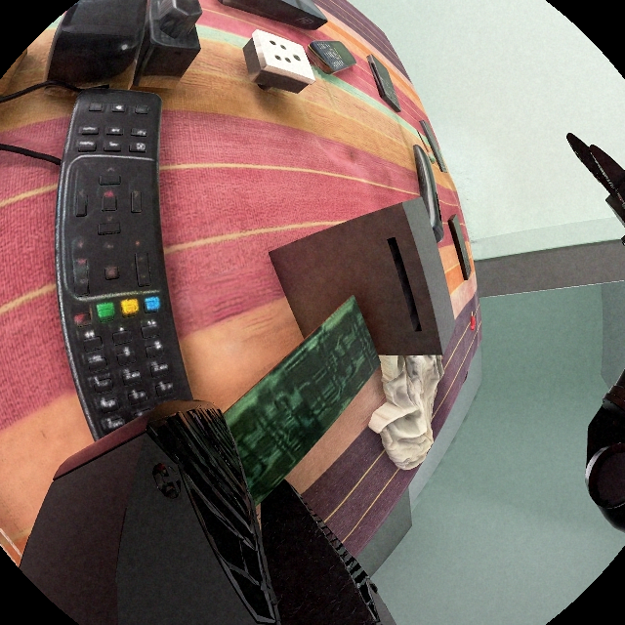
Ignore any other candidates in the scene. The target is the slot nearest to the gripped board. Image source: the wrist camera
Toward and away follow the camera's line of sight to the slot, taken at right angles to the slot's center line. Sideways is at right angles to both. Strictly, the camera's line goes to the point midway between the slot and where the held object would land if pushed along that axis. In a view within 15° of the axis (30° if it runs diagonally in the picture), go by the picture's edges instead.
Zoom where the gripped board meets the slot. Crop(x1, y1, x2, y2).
crop(220, 170, 550, 500)
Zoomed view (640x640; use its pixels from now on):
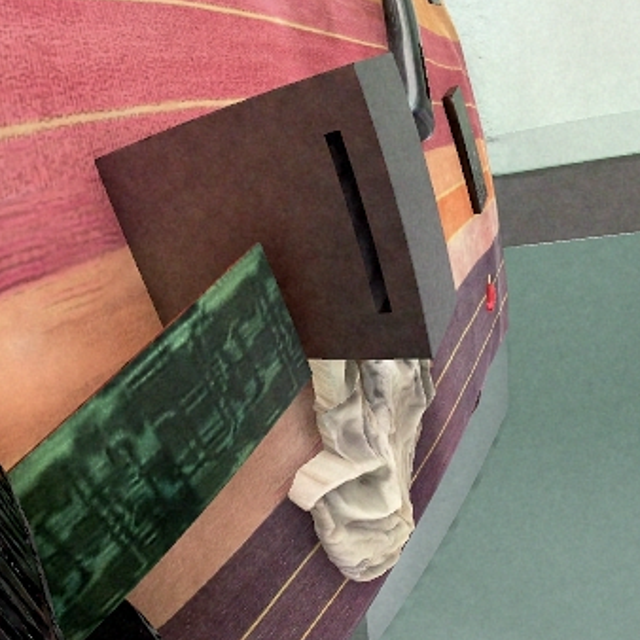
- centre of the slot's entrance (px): (361, 226)
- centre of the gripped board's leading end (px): (287, 312)
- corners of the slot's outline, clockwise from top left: (323, 133), (339, 129), (392, 312), (377, 313)
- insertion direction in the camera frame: [0.61, -0.44, 0.66]
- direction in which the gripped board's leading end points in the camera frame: [0.63, -0.55, 0.54]
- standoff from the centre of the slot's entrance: 5 mm
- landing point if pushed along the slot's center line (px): (297, 302)
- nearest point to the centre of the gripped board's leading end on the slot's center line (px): (353, 236)
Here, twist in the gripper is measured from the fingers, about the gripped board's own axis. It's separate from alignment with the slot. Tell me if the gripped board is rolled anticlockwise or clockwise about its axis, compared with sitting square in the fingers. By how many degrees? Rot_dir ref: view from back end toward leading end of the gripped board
clockwise, 1°
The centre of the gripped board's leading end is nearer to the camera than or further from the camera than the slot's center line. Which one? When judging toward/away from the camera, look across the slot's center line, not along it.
further
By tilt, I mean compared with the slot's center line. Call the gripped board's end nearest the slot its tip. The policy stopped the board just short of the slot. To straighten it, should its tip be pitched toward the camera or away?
Its tip should be pitched away from the camera.
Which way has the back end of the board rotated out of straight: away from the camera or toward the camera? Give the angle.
Away from the camera, 10°
